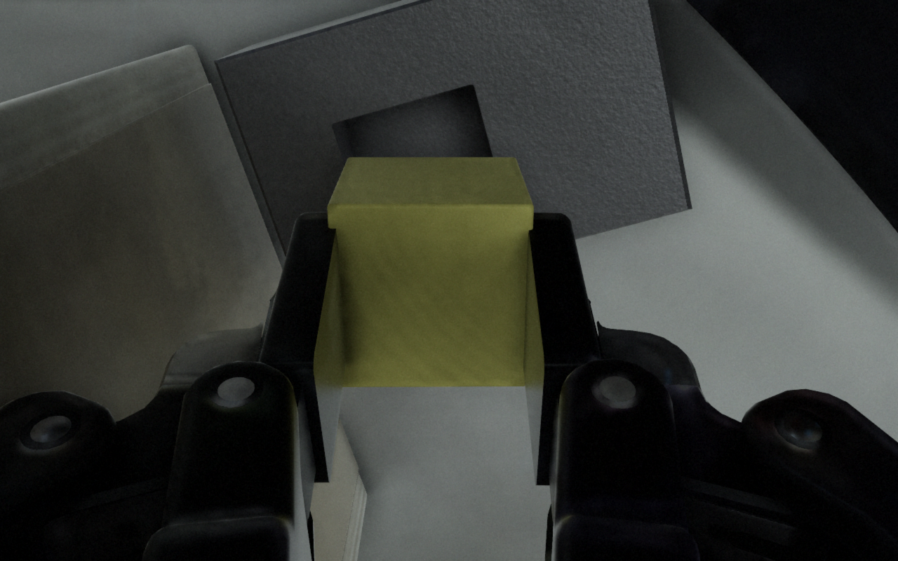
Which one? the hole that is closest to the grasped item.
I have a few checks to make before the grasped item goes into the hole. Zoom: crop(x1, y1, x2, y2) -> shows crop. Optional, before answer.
crop(270, 0, 670, 400)
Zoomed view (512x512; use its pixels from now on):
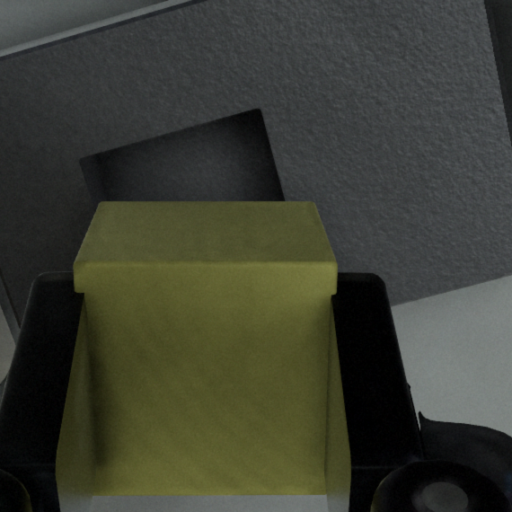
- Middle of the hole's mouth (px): (194, 222)
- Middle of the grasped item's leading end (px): (207, 303)
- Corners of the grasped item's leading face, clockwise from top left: (98, 200), (315, 200), (309, 398), (107, 399)
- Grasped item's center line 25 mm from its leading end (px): (206, 369)
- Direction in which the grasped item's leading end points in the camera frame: [-0.01, -0.37, 0.93]
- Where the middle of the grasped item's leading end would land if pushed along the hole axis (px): (212, 244)
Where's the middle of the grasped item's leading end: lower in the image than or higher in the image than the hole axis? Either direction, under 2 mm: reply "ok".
Lower
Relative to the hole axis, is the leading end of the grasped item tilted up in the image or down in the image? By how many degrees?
Up, 1 degree
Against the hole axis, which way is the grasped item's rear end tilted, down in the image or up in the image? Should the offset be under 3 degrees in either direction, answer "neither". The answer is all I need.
neither
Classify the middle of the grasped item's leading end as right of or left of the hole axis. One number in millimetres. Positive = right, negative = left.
3
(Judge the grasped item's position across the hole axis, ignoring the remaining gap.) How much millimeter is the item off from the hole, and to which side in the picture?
3 mm to the right
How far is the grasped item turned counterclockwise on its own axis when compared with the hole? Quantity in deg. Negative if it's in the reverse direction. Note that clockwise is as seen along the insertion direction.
-16
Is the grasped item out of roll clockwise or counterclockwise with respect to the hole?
Clockwise
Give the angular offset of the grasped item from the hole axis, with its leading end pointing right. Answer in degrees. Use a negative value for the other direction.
-1
